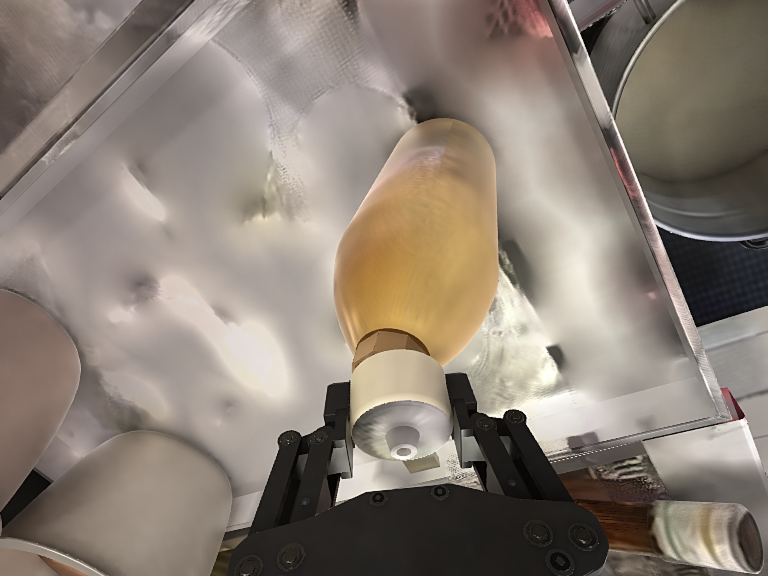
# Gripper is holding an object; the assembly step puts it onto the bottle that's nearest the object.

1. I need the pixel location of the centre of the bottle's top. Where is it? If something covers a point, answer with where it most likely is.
[386, 380]

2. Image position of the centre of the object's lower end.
[397, 381]

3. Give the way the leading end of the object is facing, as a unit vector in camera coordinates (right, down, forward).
[-0.04, -0.60, 0.80]

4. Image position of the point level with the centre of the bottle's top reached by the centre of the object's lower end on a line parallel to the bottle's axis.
[399, 370]

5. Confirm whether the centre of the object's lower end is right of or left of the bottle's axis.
Right

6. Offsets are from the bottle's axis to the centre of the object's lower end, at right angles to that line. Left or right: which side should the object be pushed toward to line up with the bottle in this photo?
left

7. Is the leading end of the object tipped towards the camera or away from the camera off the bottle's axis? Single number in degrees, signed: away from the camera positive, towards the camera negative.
-2

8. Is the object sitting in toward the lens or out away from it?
in

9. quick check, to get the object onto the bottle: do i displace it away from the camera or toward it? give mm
away from the camera, 6.9 mm

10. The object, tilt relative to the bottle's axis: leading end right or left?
Left

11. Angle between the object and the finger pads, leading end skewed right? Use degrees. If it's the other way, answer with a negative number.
1

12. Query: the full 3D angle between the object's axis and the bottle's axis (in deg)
13°
